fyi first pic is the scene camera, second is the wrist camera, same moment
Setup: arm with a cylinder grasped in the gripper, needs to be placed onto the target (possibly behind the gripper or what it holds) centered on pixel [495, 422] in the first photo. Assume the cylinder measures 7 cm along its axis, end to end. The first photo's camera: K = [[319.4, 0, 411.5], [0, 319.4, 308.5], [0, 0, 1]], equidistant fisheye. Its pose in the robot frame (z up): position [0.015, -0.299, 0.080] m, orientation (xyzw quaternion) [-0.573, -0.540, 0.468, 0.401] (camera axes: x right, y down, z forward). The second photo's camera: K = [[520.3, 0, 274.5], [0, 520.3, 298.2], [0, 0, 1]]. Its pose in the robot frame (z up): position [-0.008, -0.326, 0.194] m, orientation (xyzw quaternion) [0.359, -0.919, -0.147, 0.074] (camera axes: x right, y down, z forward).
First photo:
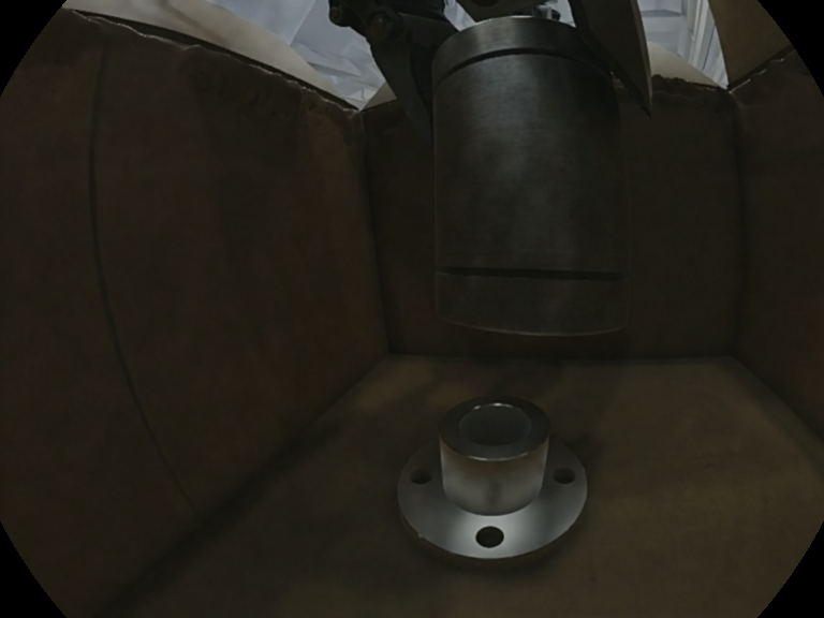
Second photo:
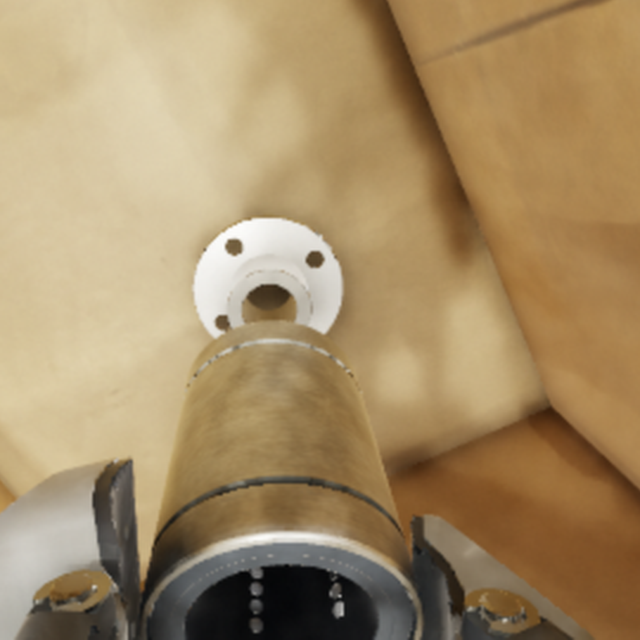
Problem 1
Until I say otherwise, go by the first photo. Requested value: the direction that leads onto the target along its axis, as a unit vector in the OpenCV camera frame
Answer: [0.10, 0.97, 0.24]

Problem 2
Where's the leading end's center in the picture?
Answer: [531, 314]

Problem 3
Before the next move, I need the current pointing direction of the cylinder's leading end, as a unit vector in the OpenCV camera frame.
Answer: [0.01, 0.99, 0.15]

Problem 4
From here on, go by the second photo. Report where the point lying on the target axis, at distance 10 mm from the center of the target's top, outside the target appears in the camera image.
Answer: [270, 321]

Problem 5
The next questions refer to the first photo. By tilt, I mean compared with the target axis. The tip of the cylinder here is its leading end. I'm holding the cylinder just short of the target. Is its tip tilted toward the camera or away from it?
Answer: Toward the camera.

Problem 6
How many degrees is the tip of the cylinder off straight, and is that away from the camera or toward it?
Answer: 7°, toward the camera

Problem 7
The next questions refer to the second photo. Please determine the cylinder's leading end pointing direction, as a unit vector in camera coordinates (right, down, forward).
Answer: [-0.03, -0.45, 0.89]

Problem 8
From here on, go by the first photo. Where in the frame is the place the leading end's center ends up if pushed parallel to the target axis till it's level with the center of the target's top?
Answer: [529, 393]

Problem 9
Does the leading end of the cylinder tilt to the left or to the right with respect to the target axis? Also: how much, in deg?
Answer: left, 4°

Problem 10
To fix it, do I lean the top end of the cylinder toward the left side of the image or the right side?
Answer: Left side

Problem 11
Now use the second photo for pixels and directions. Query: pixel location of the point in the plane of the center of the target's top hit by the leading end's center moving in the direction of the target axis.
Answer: [269, 359]

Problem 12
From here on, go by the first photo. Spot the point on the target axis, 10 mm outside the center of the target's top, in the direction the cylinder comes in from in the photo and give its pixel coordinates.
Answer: [495, 388]

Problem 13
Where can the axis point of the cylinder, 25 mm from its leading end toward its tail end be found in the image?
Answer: [532, 218]

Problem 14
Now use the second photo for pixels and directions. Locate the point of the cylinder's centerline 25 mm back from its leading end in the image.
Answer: [274, 454]

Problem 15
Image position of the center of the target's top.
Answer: [269, 310]

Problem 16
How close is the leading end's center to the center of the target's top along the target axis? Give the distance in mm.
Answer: 23.8 mm

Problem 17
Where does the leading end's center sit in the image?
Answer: [271, 394]

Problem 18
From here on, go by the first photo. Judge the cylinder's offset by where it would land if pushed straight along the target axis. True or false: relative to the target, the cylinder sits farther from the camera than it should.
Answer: True

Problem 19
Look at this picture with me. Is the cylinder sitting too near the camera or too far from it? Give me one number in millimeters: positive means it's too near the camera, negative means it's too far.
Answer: -15.4 mm
